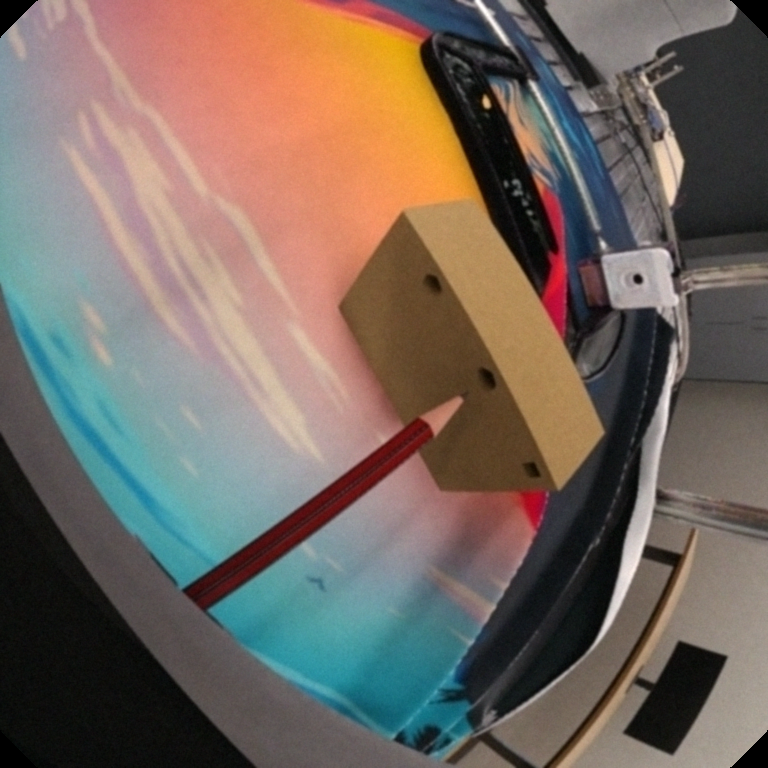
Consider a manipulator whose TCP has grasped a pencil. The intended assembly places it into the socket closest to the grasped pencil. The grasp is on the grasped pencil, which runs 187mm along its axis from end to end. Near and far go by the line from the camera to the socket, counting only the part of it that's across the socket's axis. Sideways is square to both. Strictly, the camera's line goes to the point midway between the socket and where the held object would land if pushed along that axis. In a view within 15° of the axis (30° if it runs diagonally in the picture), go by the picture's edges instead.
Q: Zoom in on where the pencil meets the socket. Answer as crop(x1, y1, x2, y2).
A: crop(380, 340, 530, 490)
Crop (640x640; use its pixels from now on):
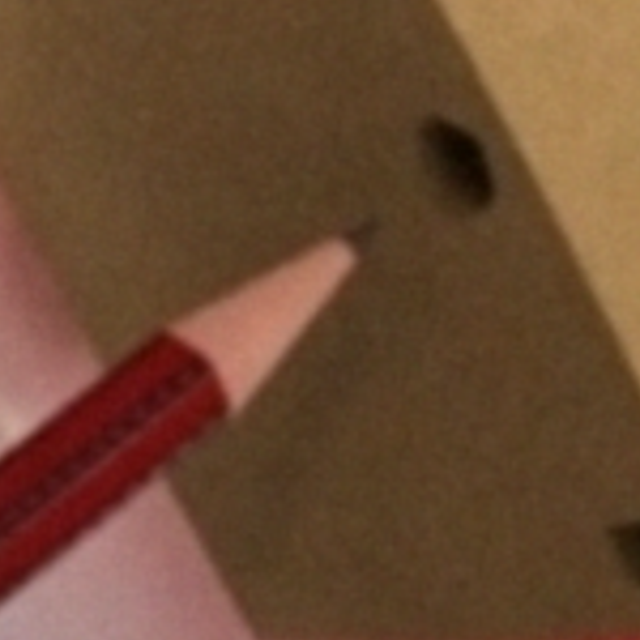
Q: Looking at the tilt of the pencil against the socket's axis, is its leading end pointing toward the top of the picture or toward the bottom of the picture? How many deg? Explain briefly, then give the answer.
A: Leading end at (379, 219)
30 mm back along its center line: (56, 486)
If it were straight, that would be at (31, 447)
The difference has a component of 46.4 px toward the bottom of the picture
At about 17.42 px/mm, that's 46.4 / 17.42 = 2.7 mm
Its back end leans asin(2.7 / 30) = 5° that way, so its leading end points toward the top of the picture
Final answer: Up, 5°
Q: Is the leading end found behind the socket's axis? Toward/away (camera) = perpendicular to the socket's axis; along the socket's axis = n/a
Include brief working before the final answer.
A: Leading end at (379, 219), socket at (449, 169)
Gap along the axis ≈ 5.7 mm
Pushed straight in, it lands at (433, 183)
Its miss has a component of 21.4 px away from the viewer
Scale that way ≈ 9.55 px/mm
Offset = 21.4 / 9.55 = 2.2 mm
Final answer: Yes
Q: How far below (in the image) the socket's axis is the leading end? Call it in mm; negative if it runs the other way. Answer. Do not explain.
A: 0.2
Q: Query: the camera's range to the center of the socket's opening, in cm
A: 10.5 cm
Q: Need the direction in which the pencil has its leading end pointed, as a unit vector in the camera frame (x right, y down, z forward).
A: [0.73, -0.50, 0.46]
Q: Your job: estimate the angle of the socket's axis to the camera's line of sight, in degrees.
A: 48°
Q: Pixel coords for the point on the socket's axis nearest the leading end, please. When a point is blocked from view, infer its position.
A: (395, 205)
